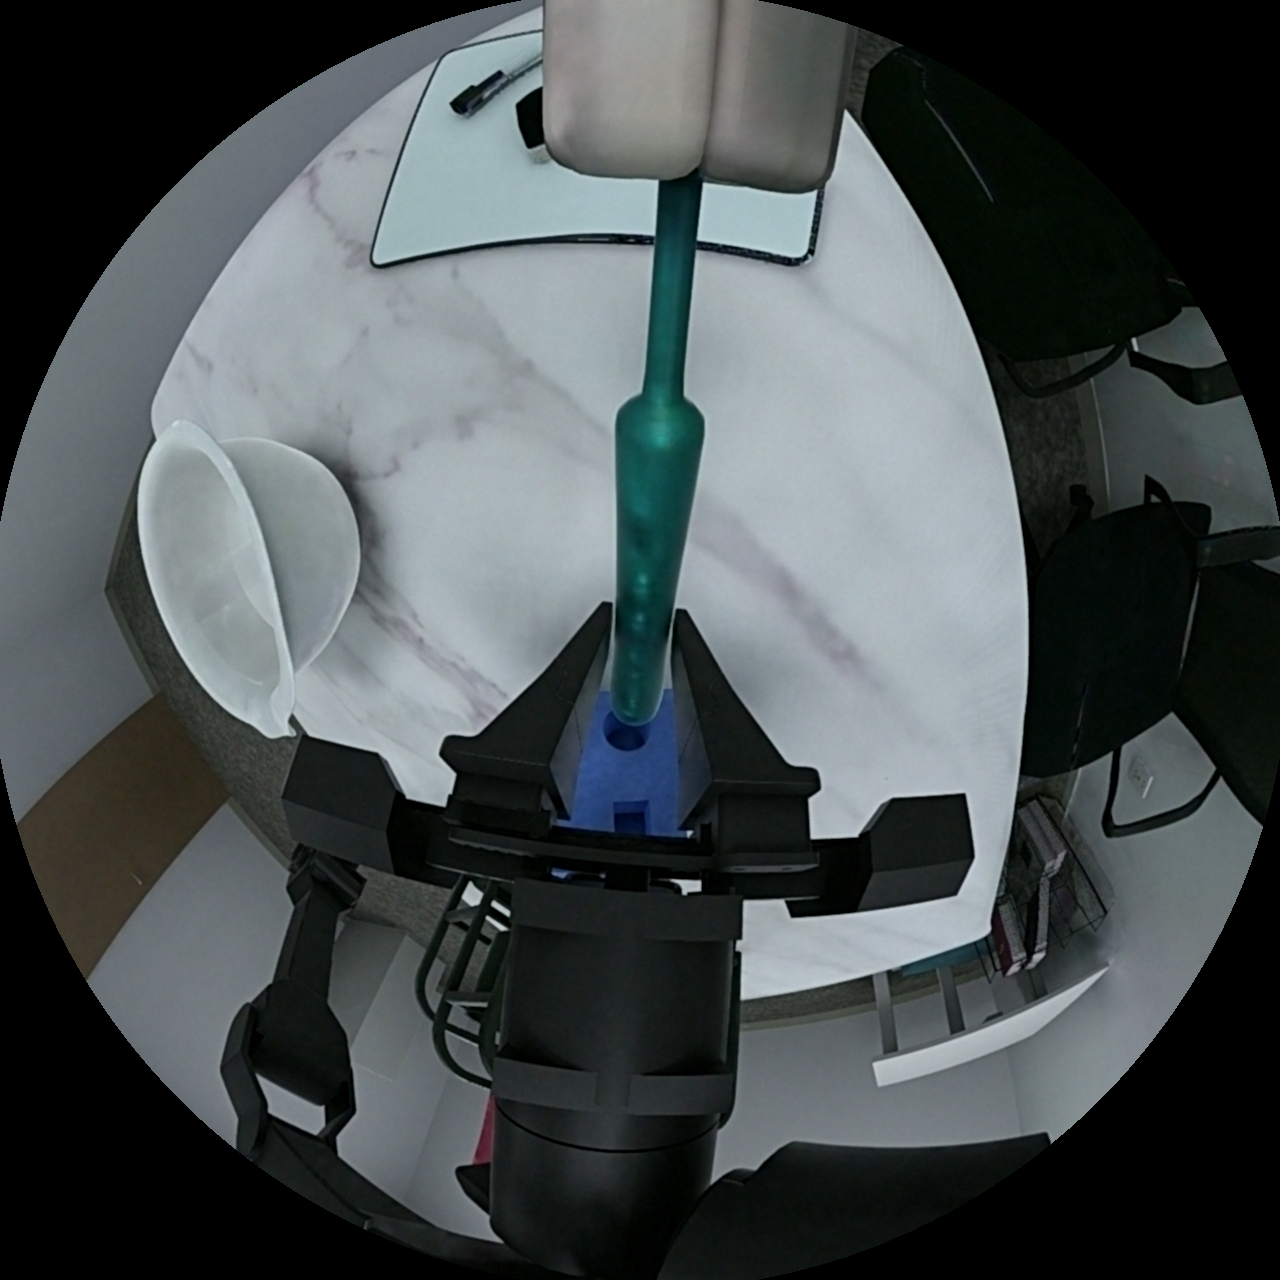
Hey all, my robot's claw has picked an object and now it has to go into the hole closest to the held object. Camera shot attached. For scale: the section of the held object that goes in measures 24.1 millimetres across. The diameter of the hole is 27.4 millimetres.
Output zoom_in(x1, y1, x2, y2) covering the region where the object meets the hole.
zoom_in(520, 610, 770, 860)
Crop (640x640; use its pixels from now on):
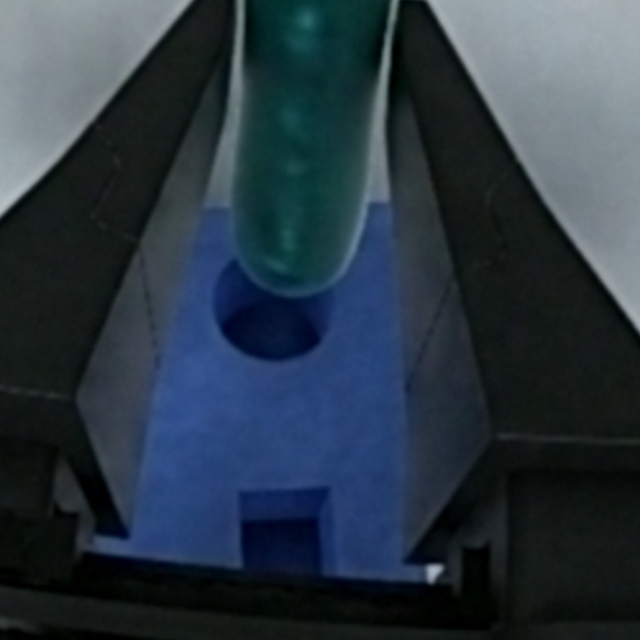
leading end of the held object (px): [293, 245]
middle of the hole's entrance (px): [273, 302]
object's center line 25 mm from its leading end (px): [298, 185]
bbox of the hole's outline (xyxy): [211, 246, 335, 360]
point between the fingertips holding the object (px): [330, 2]
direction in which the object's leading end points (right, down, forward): [-0.05, 0.54, 0.84]
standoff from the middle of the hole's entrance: 40 mm
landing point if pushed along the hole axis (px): [284, 317]
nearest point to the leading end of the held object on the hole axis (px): [281, 228]
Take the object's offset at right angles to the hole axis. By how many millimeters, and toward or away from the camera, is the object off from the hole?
3 mm toward the camera.
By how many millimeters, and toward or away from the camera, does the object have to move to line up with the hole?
3 mm away from the camera.
